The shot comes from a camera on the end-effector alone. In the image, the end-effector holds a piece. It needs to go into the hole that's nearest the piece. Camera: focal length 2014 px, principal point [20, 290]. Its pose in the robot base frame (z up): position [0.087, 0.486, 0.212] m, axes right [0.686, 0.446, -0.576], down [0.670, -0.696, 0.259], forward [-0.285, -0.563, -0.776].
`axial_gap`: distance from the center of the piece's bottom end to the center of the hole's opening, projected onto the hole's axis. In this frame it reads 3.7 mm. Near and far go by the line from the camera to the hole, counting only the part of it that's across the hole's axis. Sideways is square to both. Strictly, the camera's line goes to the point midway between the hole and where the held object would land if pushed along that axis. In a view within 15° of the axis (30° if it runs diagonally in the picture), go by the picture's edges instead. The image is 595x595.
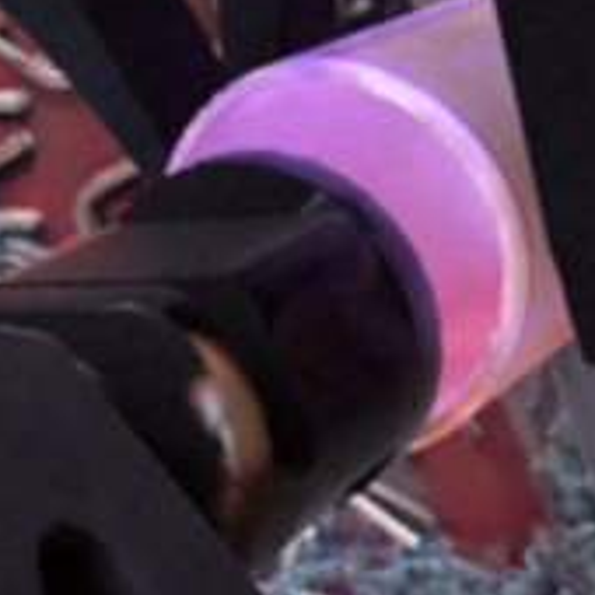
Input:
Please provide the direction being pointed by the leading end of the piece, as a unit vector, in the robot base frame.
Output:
[-0.02, -0.01, -1.00]
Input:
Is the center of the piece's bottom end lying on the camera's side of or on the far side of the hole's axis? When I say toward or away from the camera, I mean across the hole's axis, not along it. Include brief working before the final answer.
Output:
Leading end at [277, 323], hole at [326, 264]
Gap along the axis ≈ 3.7 mm
Pushed straight in, it lands at [300, 310]
Its miss has a component of 45.8 px away from the camera
Scale that way ≈ 11.21 px/mm
Offset = 45.8 / 11.21 = 4.1 mm
Final answer: far side
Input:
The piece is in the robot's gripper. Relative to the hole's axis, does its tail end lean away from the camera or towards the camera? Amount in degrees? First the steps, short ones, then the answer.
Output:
If it were straight, the piece would be seen about 33° from end-on
It's seen about 32° from end-on
Its tail end leans 33 - 32 = 1° towards the camera, so its leading end points away from the camera
Final answer: 1° towards
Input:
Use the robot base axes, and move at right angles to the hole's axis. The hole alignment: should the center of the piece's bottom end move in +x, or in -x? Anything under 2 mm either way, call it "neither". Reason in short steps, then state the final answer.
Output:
Move down in the image ≈ -2.1 mm, along [0.94, -0.35, 0.00]
Move away from the camera ≈ -4.1 mm, along [-0.35, -0.94, 0.00]
x: -2.1 × 0.94 + -4.1 × -0.35 = -0.5 mm
Final answer: neither
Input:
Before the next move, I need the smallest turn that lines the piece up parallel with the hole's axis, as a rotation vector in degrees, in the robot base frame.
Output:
[0, -1, 0]
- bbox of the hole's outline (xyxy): [168, 83, 500, 439]
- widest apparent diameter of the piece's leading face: 362 px
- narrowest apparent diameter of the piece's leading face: 305 px
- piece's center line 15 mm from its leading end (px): [179, 384]
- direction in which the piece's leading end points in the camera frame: [0.56, -0.27, 0.79]
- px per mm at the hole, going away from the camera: 11.4
